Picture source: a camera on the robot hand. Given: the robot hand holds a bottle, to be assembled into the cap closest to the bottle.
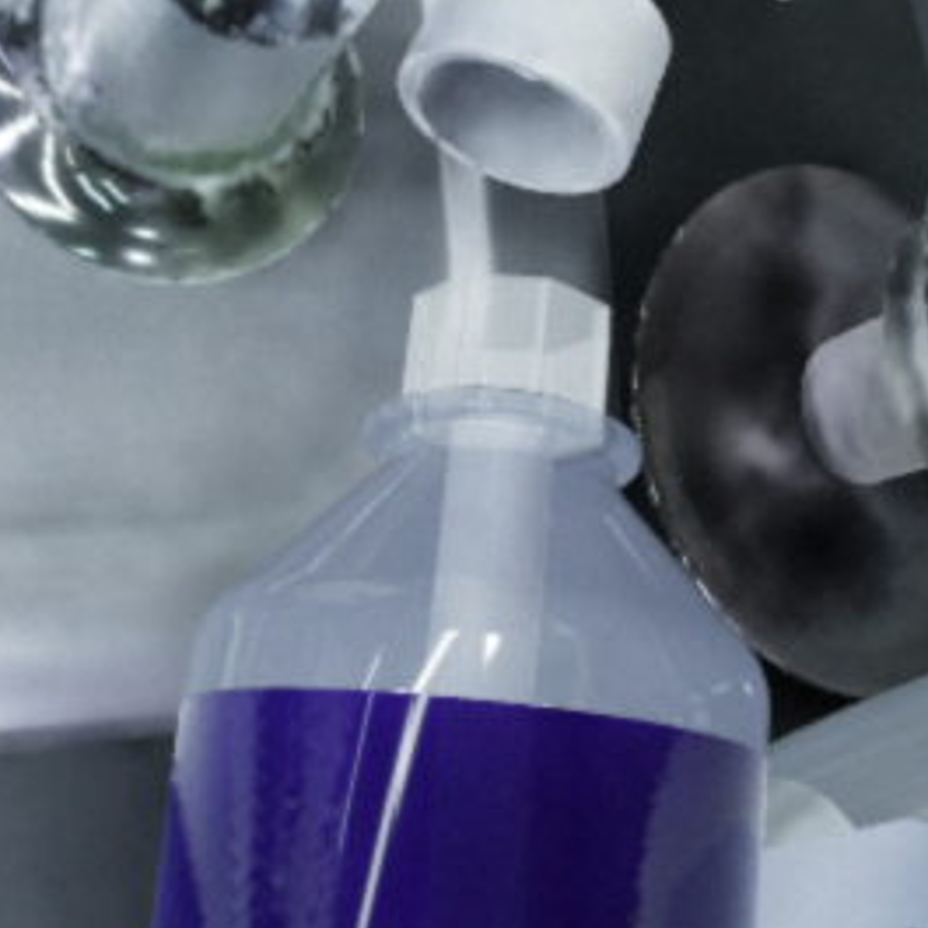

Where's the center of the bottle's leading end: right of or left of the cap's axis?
Right

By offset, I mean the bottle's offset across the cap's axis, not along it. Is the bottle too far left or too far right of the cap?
right

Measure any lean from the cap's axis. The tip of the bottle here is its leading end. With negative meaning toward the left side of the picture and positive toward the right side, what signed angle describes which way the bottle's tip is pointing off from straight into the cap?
-15°

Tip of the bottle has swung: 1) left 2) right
1

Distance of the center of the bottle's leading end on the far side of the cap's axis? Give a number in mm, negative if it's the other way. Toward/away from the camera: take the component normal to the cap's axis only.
-3

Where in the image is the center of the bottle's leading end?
[514, 318]

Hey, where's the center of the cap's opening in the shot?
[510, 125]

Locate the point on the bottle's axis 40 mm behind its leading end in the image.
[470, 766]

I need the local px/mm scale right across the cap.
10.3

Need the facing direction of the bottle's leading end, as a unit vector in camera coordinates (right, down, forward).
[0.09, -0.90, 0.43]

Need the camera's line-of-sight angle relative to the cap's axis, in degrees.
60°

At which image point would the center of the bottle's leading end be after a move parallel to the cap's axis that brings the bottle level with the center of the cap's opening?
[587, 142]

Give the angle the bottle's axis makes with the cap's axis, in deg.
15°
